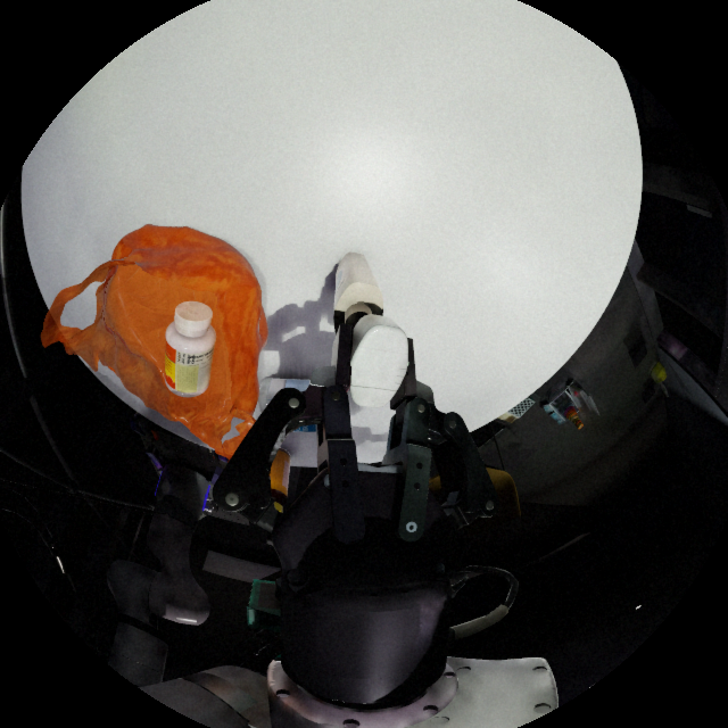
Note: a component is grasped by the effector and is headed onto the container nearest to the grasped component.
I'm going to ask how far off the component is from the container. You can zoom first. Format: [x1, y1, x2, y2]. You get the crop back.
[300, 290, 430, 420]
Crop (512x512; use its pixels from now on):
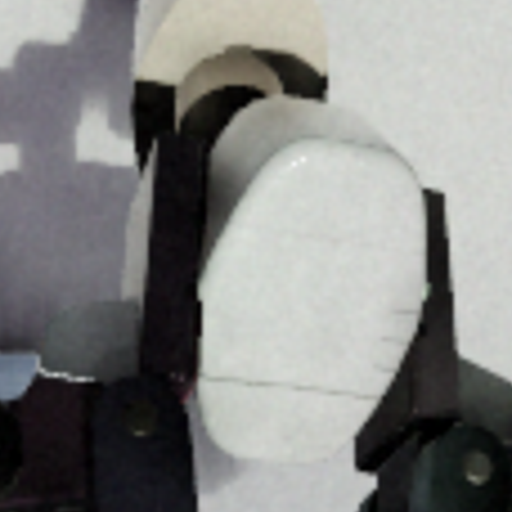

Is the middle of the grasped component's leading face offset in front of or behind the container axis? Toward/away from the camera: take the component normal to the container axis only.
behind

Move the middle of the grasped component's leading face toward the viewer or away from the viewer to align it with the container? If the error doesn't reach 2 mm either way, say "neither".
toward

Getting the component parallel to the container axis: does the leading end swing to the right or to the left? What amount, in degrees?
5 degrees right

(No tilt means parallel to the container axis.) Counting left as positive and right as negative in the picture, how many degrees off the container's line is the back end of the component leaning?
-5°

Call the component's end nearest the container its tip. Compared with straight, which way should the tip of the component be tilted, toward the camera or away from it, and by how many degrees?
Toward the camera, 11°

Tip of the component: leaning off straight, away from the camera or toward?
Away
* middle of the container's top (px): (235, 137)
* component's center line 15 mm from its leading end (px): (299, 291)
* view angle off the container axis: 27 degrees
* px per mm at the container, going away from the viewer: 5.7
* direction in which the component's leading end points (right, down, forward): [-0.14, -0.40, 0.90]
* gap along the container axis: 17.7 mm
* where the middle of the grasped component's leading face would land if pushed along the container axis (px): (269, 189)
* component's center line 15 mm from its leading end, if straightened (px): (293, 310)
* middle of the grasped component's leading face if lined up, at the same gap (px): (244, 194)
